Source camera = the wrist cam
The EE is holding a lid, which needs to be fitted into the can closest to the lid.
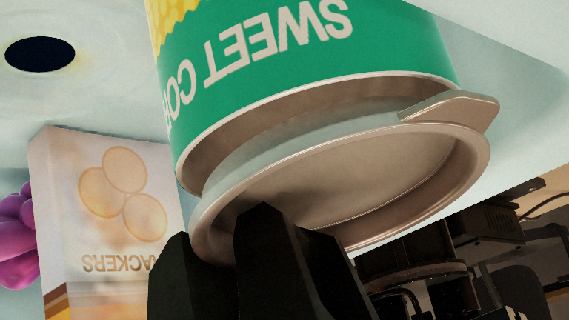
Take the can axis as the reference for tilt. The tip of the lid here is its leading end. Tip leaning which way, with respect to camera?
Away from the camera.

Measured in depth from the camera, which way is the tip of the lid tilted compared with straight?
Away from the camera

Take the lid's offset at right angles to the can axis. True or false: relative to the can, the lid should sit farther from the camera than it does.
False

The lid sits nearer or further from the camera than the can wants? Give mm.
Further, 3.5 mm.

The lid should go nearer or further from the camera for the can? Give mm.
Nearer, 3.5 mm.

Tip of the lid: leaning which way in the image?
Left
